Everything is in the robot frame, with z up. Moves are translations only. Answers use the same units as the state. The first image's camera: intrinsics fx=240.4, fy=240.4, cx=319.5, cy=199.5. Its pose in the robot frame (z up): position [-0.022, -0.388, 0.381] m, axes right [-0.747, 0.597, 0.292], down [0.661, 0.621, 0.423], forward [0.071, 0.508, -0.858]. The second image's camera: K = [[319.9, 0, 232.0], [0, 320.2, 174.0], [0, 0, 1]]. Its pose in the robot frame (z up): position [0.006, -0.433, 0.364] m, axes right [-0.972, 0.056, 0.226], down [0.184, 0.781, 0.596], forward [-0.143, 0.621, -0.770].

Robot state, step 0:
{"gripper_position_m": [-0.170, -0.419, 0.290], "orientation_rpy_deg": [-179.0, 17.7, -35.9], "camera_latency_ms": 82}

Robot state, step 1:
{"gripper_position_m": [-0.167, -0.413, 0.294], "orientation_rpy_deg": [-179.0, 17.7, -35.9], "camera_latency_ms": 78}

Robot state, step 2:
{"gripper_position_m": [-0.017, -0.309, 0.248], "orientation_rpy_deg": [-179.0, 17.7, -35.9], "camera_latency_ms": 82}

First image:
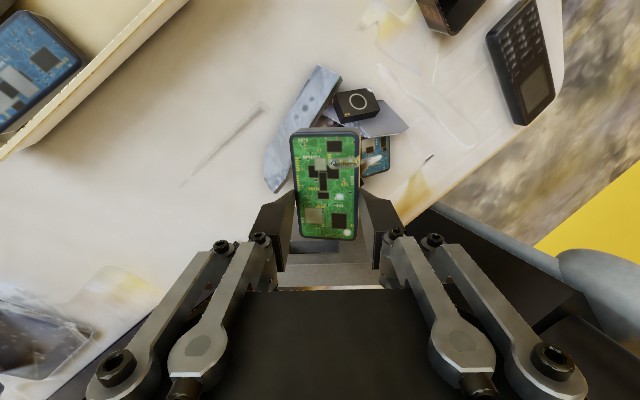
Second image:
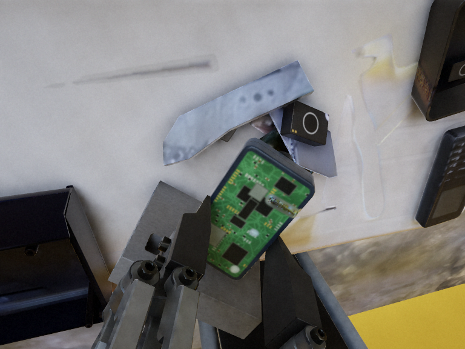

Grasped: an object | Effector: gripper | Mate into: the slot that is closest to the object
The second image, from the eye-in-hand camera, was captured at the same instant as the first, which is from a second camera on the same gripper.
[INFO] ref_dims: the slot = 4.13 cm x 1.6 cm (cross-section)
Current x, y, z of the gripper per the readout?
[-0.017, -0.309, 0.248]

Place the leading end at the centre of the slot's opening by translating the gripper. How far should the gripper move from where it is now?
[0.019, 0.011, -0.015]

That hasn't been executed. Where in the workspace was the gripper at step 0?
[-0.170, -0.419, 0.290]

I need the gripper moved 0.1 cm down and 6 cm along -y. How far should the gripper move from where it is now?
[0.000, -0.060, -0.001]

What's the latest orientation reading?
[-179.0, 17.7, -35.9]
